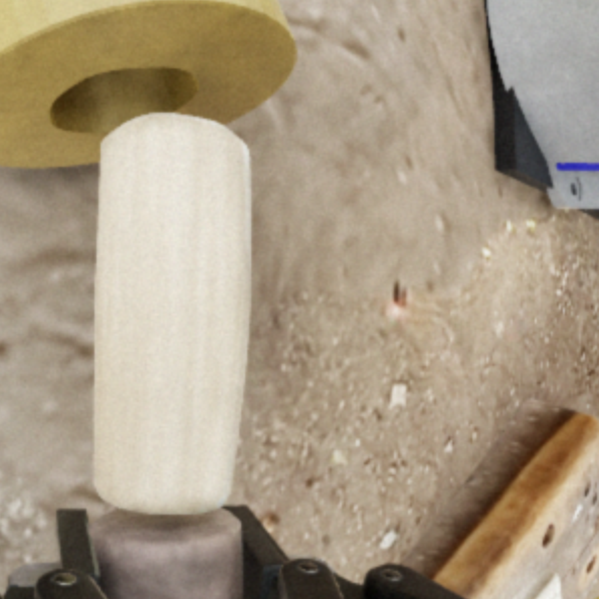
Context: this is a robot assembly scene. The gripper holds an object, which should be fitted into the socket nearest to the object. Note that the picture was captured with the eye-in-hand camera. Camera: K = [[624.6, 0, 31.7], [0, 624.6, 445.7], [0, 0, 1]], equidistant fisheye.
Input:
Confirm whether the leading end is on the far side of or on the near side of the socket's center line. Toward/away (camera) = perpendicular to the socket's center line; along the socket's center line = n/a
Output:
Near side

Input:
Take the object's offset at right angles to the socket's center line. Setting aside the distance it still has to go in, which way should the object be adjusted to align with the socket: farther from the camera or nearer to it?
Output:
Farther

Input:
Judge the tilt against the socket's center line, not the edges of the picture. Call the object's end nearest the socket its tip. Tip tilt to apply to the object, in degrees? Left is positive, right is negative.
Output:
+12°

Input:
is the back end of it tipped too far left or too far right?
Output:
left

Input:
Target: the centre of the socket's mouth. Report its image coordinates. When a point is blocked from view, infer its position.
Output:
(123, 101)

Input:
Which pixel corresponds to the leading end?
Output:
(169, 134)

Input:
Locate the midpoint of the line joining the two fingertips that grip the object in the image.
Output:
(150, 537)

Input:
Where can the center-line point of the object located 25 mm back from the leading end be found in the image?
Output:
(173, 228)

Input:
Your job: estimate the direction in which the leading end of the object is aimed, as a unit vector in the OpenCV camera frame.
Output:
[0.00, -0.99, -0.11]

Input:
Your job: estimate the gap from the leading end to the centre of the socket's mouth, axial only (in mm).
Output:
13.4

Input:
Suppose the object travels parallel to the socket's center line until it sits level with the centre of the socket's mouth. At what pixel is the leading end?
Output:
(155, 88)
